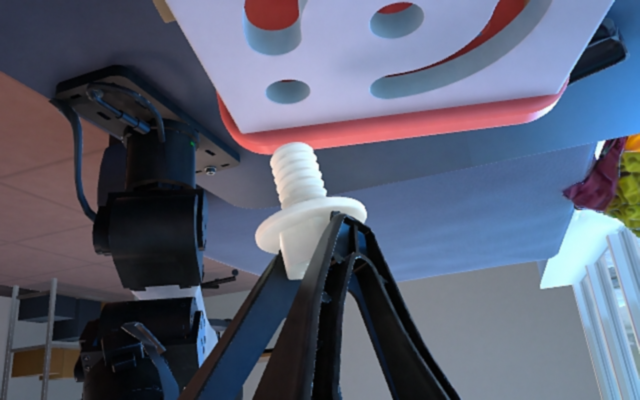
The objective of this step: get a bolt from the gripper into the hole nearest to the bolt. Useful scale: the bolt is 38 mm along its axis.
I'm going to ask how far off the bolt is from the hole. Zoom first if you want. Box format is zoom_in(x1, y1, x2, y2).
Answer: zoom_in(130, 0, 460, 330)
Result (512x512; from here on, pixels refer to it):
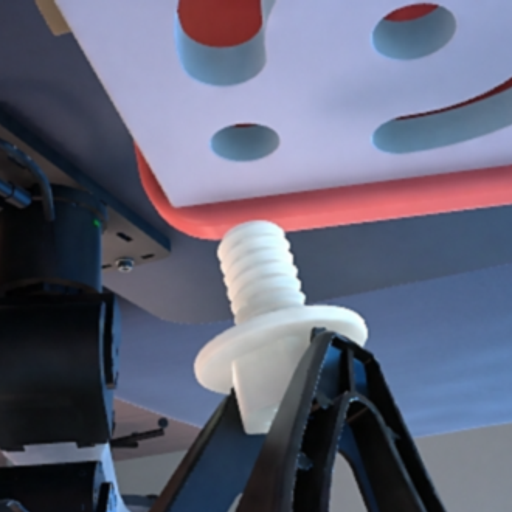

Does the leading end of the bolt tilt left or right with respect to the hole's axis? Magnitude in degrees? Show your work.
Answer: Leading end at (250, 234)
30 mm back along its center line: (287, 370)
If it were straight, that would be at (261, 379)
The difference has a component of 26.4 px right
At about 5.38 px/mm, that's 26.4 / 5.38 = 4.9 mm
Its tail end leans asin(4.9 / 30) = 9° that way, so its leading end points left
=> 9° left

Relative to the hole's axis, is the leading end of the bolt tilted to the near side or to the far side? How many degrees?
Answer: 5° to the far side

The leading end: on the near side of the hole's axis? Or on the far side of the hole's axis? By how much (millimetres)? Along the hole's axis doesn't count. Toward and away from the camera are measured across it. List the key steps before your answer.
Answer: Leading end at (250, 234), hole at (245, 143)
Gap along the axis ≈ 26.7 mm
Pushed straight in, it lands at (241, 120)
Its miss has a component of 22.7 px to the near side
Scale that way ≈ 2.55 px/mm
Offset = 22.7 / 2.55 = 8.9 mm
=> 8.9 mm to the near side

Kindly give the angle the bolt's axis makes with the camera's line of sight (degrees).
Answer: 60

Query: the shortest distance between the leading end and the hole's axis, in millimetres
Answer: 8.9
